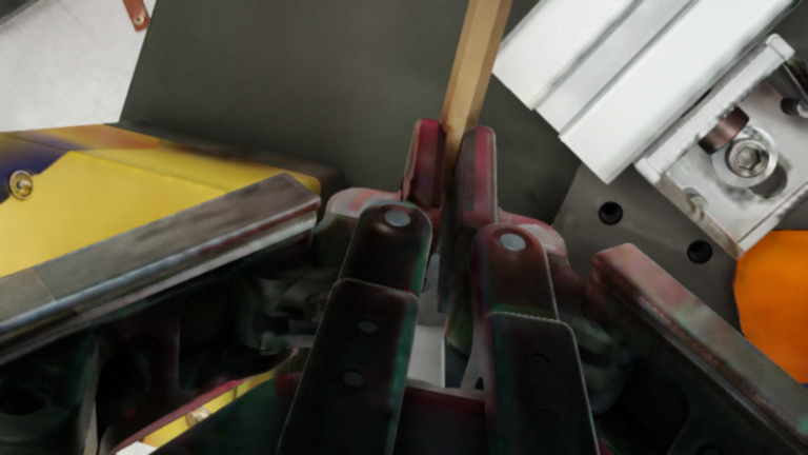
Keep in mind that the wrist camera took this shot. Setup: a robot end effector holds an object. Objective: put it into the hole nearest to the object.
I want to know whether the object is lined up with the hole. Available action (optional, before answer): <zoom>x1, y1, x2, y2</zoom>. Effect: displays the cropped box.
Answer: <zoom>370, 210, 480, 320</zoom>
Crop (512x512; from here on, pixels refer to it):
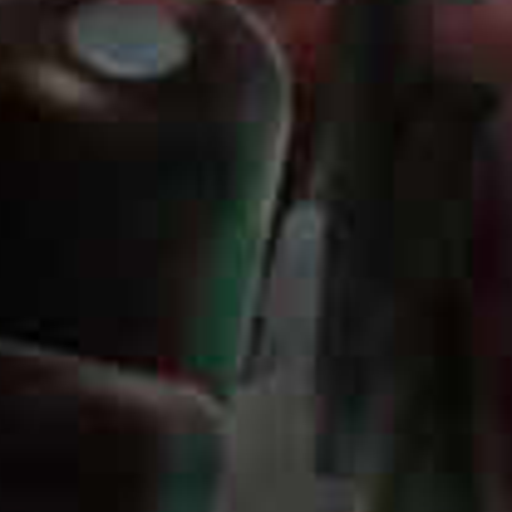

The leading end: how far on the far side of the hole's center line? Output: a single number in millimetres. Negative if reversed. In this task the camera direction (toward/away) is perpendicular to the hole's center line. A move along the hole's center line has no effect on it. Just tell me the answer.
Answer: 8.6

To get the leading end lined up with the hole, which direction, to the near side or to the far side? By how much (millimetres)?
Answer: 8.6 mm to the near side

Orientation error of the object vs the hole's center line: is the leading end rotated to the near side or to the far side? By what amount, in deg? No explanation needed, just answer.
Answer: 15.7° to the far side

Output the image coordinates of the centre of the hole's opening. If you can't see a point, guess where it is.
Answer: (207, 340)

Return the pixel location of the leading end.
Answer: (250, 174)

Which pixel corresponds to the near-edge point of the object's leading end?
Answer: (238, 221)

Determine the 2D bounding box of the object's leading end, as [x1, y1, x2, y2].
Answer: [183, 126, 317, 224]

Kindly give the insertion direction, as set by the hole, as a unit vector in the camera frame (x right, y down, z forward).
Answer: [-0.21, 0.86, 0.47]

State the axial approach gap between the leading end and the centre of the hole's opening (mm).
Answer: 4.7
